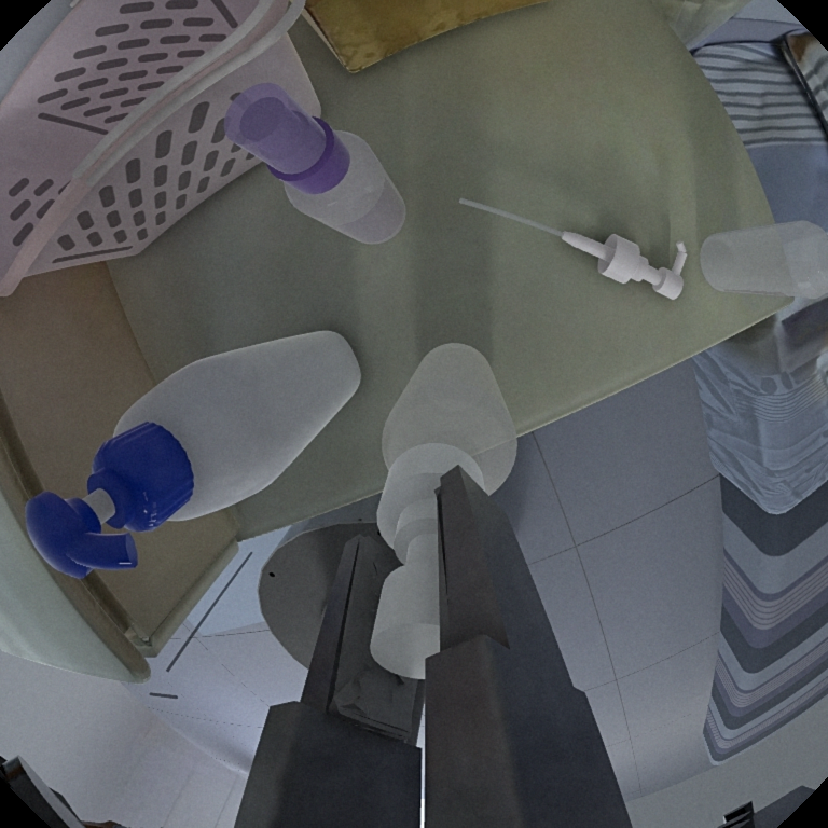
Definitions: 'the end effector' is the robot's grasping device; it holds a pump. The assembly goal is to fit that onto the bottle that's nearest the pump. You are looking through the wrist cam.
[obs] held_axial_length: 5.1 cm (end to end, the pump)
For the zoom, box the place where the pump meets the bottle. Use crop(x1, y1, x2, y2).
crop(210, 350, 600, 740)
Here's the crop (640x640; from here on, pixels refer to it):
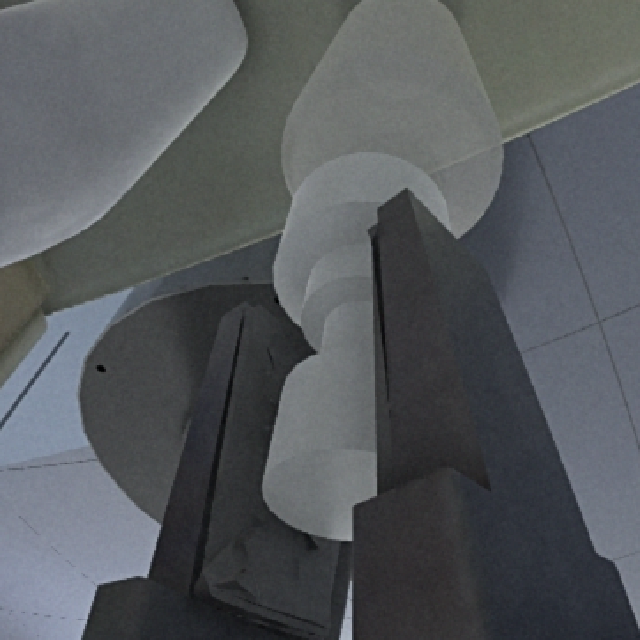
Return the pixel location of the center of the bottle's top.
(389, 187)
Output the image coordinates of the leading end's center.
(368, 223)
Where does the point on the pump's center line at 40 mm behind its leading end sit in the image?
(360, 426)
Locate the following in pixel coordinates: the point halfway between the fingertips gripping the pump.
(350, 301)
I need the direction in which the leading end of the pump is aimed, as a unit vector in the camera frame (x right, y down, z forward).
[0.07, -0.37, 0.93]
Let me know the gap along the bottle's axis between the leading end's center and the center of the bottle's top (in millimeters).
18.4 mm
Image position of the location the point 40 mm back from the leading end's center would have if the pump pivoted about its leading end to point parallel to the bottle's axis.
(340, 407)
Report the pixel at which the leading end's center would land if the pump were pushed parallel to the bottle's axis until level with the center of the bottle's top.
(375, 176)
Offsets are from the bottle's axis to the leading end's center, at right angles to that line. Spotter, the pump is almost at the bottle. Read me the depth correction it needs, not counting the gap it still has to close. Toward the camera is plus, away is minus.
-1.9 mm
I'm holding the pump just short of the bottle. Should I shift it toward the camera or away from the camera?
I should shift it away from the camera.
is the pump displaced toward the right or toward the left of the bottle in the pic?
toward the left
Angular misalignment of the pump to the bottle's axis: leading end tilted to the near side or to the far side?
Near side
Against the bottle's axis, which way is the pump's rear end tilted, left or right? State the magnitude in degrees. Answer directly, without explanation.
Right, 3 deg
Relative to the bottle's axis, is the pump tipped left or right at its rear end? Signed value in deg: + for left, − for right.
-3
